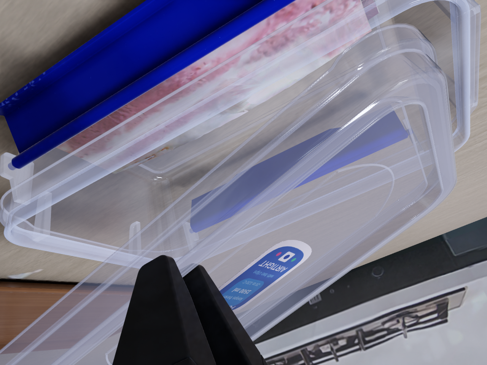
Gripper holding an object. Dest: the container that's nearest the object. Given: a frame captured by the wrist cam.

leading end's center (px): [242, 259]
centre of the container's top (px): [254, 188]
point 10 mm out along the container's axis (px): [259, 207]
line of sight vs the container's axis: 65°
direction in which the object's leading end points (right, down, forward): [-0.47, -0.72, 0.51]
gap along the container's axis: 30.4 mm
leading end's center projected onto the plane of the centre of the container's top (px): [227, 201]
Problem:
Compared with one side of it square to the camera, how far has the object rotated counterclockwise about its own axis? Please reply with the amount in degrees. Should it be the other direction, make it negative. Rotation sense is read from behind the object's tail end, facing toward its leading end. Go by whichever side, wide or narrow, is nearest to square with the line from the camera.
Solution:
19
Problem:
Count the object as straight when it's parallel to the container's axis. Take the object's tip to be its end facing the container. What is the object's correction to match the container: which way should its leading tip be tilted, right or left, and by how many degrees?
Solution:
Right, 15 degrees
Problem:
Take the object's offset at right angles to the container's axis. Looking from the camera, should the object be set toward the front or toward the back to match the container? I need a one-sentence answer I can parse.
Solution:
It should be set toward the front.
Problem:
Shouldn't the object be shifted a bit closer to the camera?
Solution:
Yes
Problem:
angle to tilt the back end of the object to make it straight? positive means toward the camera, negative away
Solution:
-6°
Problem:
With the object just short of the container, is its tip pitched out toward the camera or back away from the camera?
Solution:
Back away from the camera
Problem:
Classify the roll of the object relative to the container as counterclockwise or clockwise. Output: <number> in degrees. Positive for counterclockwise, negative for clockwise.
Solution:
0
